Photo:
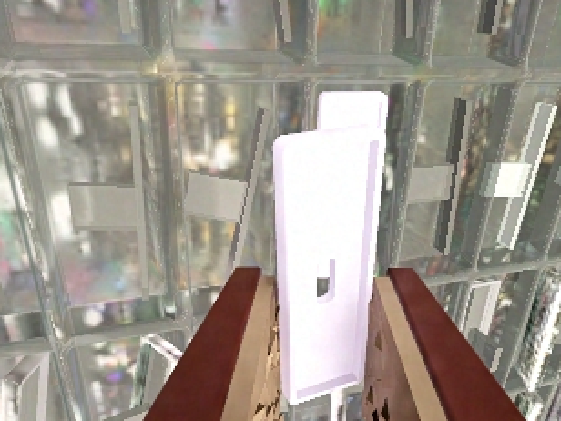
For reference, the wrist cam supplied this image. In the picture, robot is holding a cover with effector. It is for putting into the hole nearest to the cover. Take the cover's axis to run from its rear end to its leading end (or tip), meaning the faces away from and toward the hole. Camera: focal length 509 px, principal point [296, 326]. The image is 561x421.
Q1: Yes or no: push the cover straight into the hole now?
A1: No. Swing the cover's rear end 4° toward the top of the picture, pivoting on its leading end. Turn it 5° clockwise, as seen from its rear end. Then push it straight in.
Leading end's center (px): [320, 275]
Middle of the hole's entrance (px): [244, 207]
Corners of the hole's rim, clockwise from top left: [176, 79], [305, 80], [294, 300], [192, 317]
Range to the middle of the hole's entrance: 9.3 cm
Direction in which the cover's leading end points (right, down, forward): [-0.42, -0.54, 0.73]
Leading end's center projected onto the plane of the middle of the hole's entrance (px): [240, 199]
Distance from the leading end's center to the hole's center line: 1.7 mm
